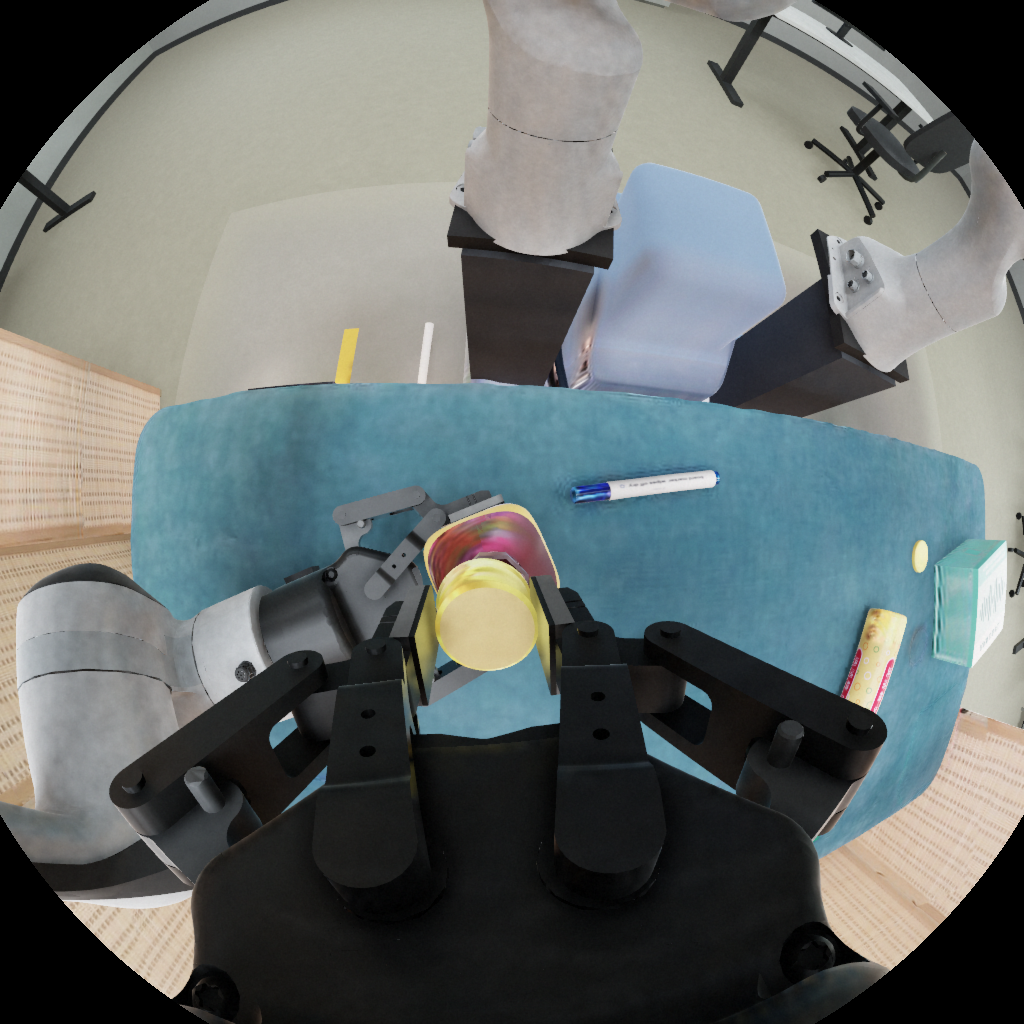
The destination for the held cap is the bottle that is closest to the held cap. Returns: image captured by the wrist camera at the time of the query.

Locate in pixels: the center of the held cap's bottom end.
(484, 602)

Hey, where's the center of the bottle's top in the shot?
(493, 590)

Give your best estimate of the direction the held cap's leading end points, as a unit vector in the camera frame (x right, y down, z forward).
[-0.08, -0.16, 0.98]

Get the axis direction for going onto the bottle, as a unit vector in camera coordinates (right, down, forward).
[-0.07, 0.03, 1.00]

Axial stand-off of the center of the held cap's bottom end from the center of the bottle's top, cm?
Hard to tell from nearly end-on: about 0.00 to 1.60 cm. A look from the side would settle it.

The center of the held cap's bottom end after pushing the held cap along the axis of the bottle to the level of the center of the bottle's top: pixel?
(484, 598)

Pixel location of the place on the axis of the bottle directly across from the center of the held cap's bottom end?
(494, 593)

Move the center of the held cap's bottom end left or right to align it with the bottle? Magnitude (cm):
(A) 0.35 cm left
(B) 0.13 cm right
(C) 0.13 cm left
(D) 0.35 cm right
D

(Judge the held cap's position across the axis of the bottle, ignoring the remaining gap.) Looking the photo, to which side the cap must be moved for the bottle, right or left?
Right

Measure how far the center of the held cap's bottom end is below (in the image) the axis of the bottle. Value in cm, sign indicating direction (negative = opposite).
0.32

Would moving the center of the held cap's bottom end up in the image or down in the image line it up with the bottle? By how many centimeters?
Up, 0.32 cm

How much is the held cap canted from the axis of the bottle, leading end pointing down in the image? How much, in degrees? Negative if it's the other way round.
-11
